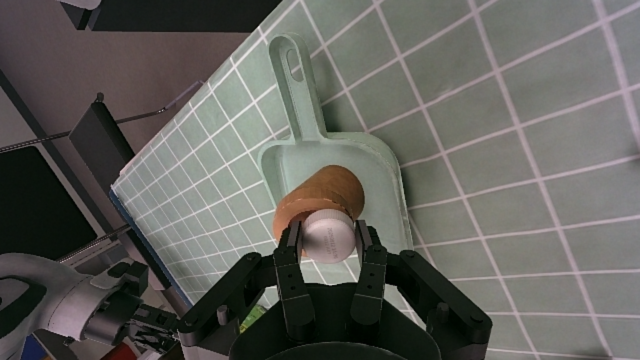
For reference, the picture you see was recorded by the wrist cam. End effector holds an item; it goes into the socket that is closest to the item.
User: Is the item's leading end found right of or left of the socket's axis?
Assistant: Right
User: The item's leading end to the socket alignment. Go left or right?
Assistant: Left
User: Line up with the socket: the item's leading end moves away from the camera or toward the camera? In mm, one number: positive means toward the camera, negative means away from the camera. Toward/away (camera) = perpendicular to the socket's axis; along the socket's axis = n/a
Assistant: -5
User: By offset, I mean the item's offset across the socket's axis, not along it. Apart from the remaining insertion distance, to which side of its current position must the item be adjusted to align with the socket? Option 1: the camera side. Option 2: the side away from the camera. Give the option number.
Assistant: 2
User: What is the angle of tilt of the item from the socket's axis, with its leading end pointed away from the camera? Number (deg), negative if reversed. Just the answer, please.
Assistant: 8
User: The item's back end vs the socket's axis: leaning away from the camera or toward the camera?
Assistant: Toward
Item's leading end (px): (328, 231)
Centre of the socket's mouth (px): (313, 230)
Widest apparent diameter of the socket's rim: 52 px
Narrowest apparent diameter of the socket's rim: 38 px
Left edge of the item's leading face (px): (302, 231)
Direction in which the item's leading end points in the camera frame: [0.00, -0.42, 0.91]
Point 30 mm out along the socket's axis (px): (312, 259)
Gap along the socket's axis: 6 mm
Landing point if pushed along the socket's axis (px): (328, 225)
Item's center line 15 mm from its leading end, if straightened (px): (329, 245)
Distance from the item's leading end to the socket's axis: 13 mm
